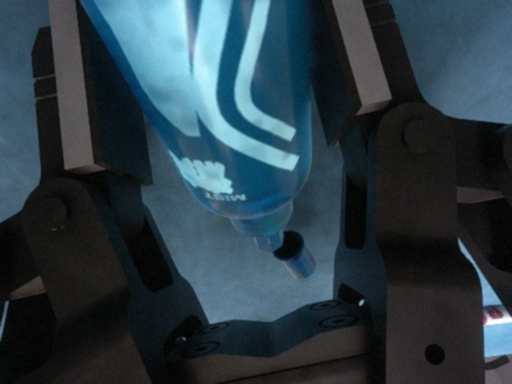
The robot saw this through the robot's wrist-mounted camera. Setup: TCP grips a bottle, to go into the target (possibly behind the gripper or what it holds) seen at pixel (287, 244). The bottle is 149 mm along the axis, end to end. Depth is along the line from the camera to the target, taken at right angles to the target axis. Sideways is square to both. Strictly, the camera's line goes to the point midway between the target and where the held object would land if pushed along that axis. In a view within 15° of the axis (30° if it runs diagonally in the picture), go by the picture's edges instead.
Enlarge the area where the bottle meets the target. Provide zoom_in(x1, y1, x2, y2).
zoom_in(170, 150, 350, 330)
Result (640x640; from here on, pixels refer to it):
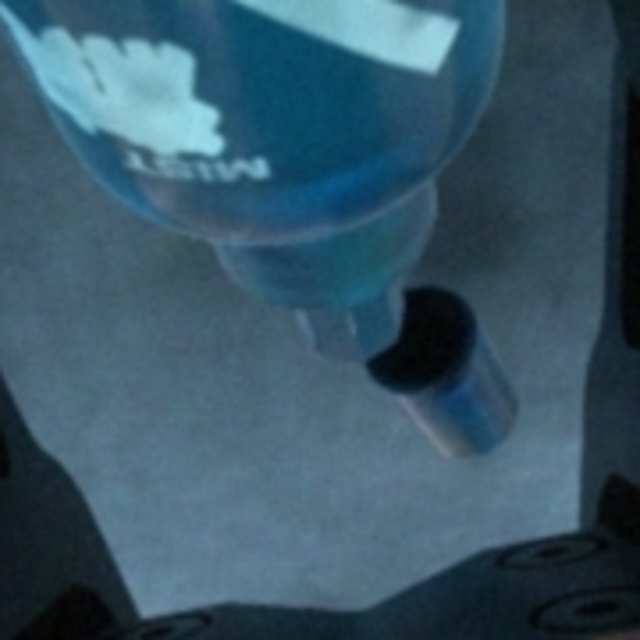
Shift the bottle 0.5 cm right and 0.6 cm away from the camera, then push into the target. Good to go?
Not yet. Swing the bottle's back end 11 deg left and 10 deg away from the camera, pivoting on its leading end. Then make that move, and slide it straight in.
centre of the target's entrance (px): [416, 335]
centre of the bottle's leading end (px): [352, 316]
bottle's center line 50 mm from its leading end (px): [279, 58]
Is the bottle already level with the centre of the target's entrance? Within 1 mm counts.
no
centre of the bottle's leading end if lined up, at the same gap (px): [364, 262]
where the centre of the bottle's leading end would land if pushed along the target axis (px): [407, 387]
